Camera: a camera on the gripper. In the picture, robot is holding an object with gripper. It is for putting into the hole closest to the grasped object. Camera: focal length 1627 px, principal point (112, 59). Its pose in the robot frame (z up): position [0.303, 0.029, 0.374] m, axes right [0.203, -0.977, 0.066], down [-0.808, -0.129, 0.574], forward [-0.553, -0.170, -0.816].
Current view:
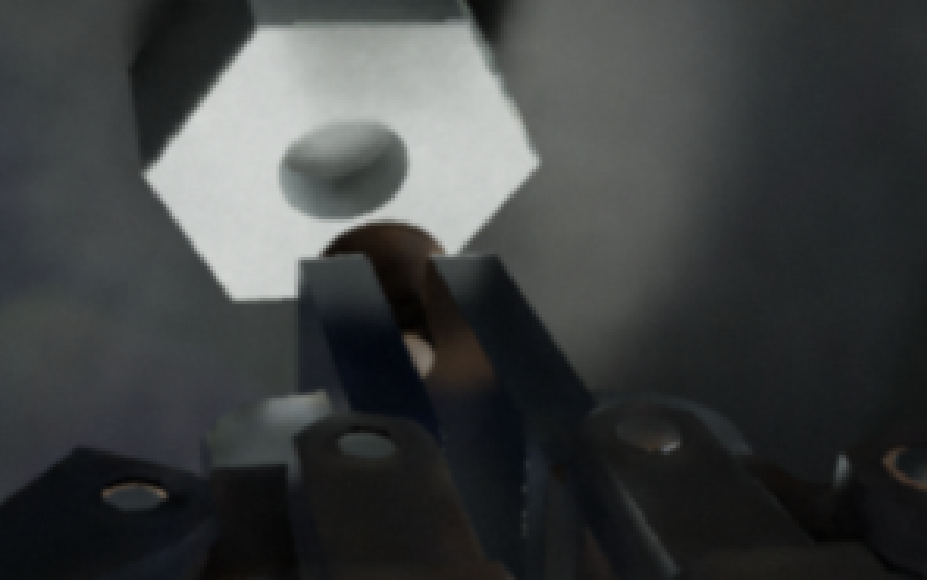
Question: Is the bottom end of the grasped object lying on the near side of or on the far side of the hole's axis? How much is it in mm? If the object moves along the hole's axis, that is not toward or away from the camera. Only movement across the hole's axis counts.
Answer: 3.6 mm to the near side
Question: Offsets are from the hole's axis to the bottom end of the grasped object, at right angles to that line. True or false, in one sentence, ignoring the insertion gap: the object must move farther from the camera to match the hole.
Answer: True, it must move farther from the camera.
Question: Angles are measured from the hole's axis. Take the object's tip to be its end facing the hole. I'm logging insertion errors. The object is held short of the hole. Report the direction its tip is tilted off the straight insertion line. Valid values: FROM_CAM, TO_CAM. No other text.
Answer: FROM_CAM
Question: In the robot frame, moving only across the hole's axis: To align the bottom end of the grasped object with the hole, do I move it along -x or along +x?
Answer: -x
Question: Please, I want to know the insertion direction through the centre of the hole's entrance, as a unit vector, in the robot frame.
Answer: [0.00, 0.00, -1.00]
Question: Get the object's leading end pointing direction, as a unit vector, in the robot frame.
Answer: [-0.08, -0.06, -1.00]
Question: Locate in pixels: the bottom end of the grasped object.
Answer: (379, 275)
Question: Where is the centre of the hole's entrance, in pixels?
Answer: (343, 170)
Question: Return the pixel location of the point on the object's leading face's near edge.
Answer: (364, 221)
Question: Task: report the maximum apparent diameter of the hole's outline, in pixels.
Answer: 133
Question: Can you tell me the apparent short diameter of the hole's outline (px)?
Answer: 100
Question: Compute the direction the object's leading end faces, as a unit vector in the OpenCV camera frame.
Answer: [-0.02, -0.50, 0.87]
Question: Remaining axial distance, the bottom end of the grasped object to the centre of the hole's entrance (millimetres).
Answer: 22.5 mm
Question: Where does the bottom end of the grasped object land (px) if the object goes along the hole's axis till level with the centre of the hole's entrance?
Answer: (342, 147)
